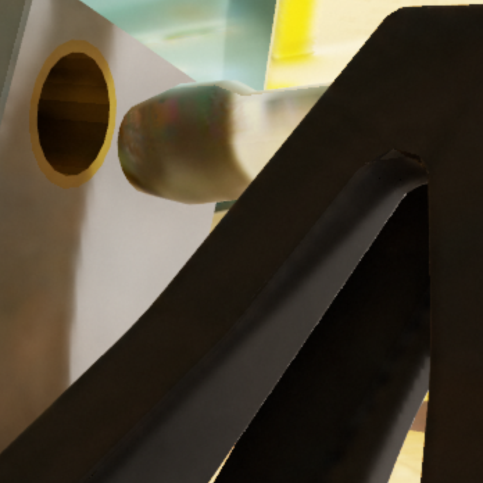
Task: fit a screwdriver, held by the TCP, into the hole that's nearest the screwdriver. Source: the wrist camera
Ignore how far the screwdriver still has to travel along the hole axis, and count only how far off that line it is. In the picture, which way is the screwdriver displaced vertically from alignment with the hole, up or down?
Down

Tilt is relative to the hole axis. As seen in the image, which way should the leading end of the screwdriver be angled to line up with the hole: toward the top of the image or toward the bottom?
top

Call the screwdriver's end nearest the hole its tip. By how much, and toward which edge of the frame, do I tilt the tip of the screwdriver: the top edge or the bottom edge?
9° toward the top edge

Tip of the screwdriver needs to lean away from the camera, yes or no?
No

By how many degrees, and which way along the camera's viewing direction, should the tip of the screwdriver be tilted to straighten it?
8° toward the camera

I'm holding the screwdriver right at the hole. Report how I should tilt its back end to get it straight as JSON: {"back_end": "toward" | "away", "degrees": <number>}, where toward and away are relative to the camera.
{"back_end": "away", "degrees": 8}
